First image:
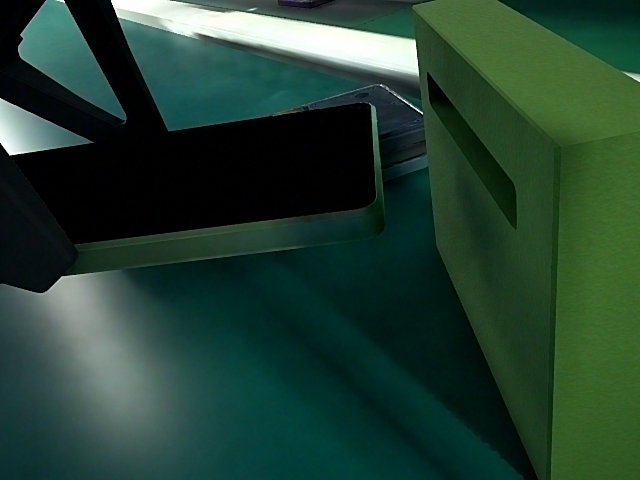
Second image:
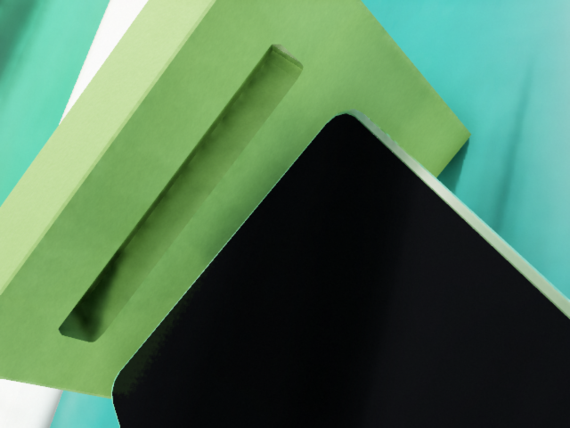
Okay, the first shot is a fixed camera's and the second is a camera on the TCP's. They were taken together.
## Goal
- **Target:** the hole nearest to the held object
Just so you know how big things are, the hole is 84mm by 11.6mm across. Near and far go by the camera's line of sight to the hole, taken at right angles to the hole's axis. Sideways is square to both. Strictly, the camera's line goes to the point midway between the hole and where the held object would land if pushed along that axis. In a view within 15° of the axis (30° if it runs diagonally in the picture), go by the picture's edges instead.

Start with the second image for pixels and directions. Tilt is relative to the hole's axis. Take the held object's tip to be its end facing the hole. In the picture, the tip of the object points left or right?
right
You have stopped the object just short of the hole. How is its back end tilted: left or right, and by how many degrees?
Left, 6°
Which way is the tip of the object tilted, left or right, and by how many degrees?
Right, 6 degrees
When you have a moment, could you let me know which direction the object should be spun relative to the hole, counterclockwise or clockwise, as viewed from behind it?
Clockwise
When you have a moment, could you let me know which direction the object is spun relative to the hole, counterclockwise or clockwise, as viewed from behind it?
Counterclockwise
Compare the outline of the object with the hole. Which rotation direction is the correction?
Clockwise
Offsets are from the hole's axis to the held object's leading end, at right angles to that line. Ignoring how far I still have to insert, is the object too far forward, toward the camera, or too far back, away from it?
It's too far back.
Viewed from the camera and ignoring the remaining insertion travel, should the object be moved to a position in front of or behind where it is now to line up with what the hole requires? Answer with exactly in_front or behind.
in_front
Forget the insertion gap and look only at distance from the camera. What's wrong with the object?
Too far from the camera.
